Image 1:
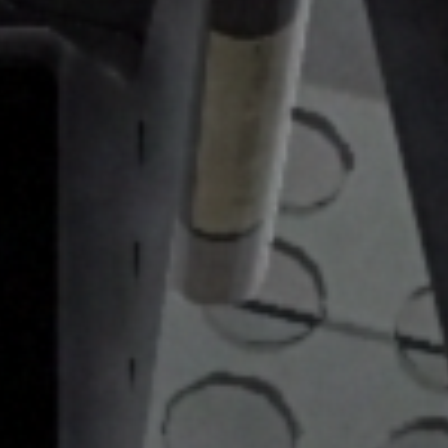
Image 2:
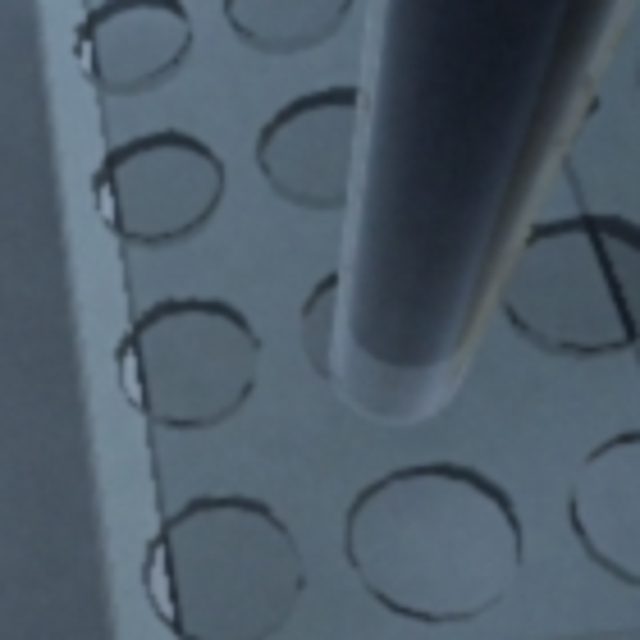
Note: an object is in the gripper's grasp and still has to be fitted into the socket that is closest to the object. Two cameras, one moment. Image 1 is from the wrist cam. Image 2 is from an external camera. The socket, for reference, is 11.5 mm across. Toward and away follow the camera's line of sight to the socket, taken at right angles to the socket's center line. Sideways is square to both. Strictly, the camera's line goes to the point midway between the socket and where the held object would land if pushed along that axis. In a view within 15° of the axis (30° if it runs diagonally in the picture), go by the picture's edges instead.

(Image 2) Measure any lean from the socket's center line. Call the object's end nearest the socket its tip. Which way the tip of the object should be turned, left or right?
It should be turned to the right.
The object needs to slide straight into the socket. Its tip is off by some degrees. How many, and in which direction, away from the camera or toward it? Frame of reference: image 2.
6.1 degrees, away from the camera.
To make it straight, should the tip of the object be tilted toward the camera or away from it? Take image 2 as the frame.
The tip should be tilted 6.1° toward the camera.
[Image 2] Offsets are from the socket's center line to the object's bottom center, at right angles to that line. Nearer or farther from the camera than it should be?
nearer
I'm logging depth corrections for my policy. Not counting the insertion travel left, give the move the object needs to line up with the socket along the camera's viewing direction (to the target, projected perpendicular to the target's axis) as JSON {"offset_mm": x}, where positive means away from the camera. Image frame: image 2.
{"offset_mm": 5}
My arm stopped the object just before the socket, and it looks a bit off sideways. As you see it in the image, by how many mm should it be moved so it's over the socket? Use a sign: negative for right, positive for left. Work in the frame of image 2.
+2 mm
